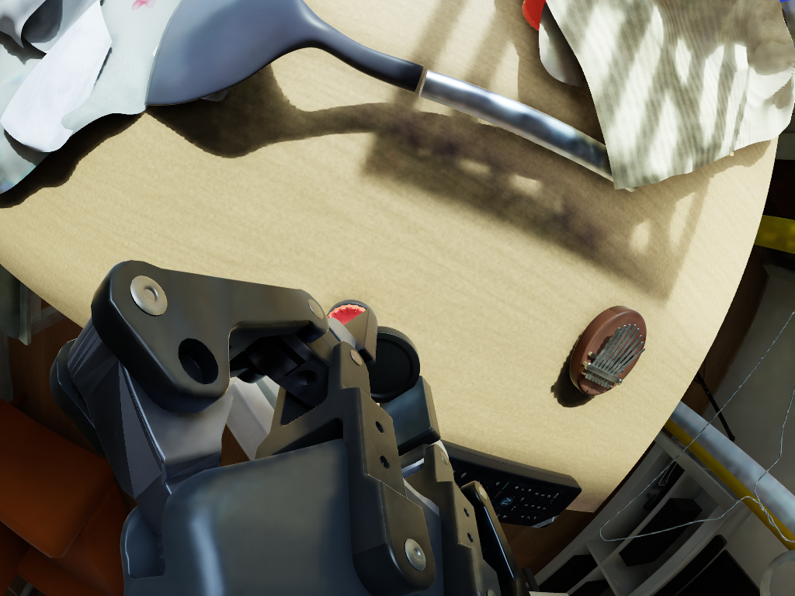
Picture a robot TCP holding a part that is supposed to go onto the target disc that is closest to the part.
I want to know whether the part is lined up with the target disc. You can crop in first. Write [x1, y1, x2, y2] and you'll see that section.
[270, 210, 490, 430]
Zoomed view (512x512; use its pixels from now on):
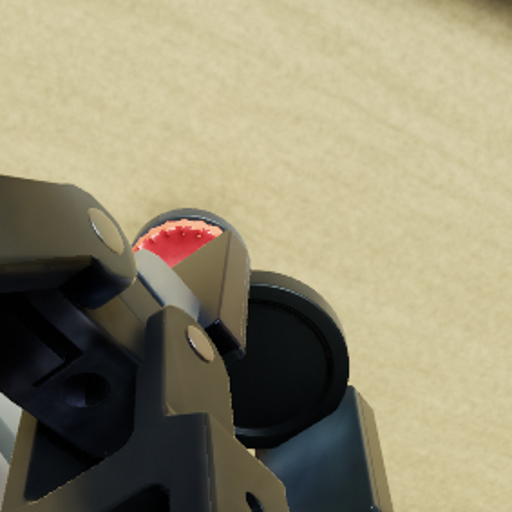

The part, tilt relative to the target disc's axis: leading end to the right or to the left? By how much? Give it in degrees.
Right, 4°

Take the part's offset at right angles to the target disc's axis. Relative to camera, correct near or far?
Far

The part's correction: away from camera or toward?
Away from the camera.

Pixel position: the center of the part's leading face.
x=255, y=354

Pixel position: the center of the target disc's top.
x=185, y=289

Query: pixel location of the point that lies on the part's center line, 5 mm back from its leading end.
x=255, y=367

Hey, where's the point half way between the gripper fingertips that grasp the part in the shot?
x=253, y=354

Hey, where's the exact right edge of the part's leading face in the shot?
x=346, y=357

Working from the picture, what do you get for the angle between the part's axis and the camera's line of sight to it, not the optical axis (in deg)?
27°

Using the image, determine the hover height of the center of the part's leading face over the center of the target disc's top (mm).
56.7 mm

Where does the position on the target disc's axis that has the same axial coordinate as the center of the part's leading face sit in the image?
x=173, y=404

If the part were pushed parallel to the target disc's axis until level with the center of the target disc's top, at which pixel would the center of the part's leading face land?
x=246, y=250
